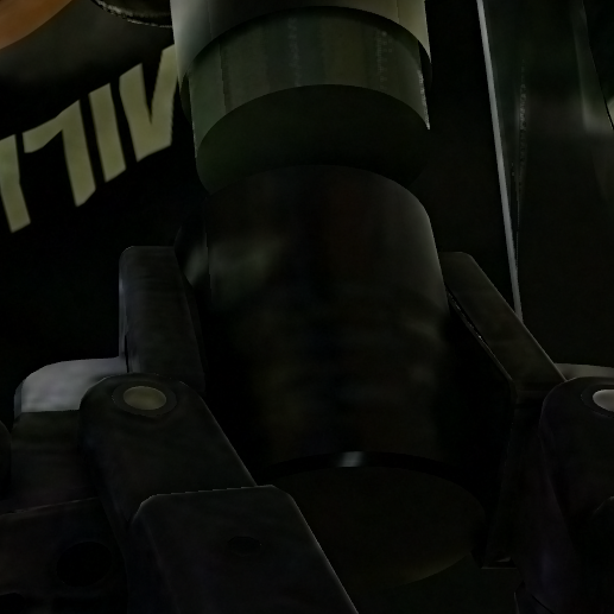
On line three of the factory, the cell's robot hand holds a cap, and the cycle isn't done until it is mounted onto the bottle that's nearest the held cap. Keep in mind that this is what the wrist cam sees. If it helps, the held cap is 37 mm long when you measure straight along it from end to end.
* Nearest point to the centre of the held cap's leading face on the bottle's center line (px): x=318, y=210
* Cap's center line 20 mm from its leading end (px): x=320, y=391
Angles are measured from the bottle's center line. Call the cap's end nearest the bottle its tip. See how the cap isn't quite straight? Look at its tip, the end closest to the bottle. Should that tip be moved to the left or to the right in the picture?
Right
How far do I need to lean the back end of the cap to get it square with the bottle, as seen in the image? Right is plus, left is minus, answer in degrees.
-2°
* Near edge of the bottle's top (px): x=305, y=85
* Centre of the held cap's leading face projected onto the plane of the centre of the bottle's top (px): x=295, y=198
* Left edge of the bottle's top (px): x=195, y=170
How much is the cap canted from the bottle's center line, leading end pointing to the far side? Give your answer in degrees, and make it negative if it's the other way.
5
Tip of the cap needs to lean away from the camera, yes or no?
No
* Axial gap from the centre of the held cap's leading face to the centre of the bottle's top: 7.5 mm
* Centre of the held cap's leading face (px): x=300, y=249
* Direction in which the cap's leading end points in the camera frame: [0.01, -0.76, 0.65]
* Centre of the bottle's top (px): x=312, y=158
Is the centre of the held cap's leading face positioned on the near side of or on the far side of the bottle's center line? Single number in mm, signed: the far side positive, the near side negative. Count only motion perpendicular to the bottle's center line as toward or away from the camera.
8.1
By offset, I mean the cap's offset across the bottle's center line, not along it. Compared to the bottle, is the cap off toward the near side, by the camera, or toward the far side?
Toward the far side, 8.1 mm.
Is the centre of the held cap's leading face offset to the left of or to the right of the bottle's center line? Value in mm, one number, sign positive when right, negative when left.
-2.5
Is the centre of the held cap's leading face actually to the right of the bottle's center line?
No
